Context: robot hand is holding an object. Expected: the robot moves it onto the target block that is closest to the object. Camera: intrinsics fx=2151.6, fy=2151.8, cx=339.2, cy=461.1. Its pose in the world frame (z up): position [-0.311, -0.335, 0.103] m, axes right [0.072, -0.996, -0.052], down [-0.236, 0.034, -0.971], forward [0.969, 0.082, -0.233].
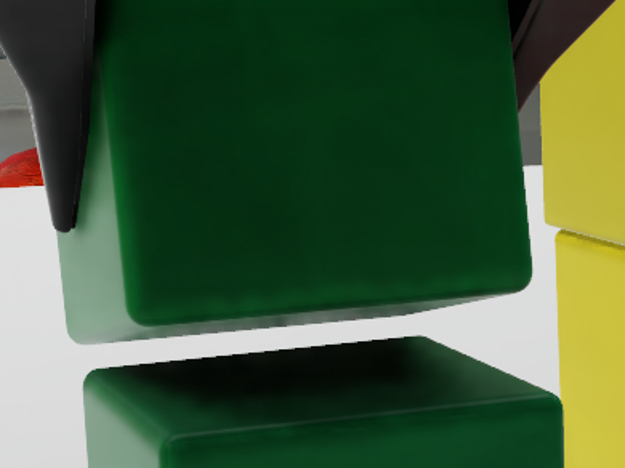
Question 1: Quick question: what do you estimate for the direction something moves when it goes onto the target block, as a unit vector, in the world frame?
[0.00, 0.00, -1.00]
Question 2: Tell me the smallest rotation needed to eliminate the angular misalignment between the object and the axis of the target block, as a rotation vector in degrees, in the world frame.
[4, -11, 0]
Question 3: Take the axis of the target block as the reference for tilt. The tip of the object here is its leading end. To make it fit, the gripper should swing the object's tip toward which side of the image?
Left
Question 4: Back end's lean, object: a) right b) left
b
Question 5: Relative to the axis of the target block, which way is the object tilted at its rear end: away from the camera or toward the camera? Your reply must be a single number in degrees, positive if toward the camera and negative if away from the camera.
-12
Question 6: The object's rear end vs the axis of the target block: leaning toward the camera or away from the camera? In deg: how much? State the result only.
12° away
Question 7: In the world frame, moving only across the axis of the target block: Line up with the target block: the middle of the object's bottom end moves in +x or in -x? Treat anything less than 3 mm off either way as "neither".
-x
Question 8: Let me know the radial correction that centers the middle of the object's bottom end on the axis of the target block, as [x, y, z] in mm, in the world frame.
[-4.9, -2.6, 0.0]
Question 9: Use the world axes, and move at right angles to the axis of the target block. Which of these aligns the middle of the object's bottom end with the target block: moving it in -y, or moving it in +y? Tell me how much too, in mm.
2.6 mm -y
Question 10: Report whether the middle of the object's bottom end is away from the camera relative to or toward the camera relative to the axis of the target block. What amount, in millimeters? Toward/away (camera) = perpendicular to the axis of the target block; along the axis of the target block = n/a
5.1 mm away
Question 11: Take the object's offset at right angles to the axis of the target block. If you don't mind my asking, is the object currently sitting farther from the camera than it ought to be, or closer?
farther
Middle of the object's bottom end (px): (289, 320)
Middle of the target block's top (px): (308, 377)
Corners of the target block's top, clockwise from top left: (80, 366), (425, 329), (565, 390), (163, 438)
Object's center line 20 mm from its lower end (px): (273, 164)
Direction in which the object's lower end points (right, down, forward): [0.10, 0.99, 0.03]
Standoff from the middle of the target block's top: 6.5 mm
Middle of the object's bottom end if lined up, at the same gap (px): (305, 326)
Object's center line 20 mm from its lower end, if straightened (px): (279, 163)
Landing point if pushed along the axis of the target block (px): (292, 370)
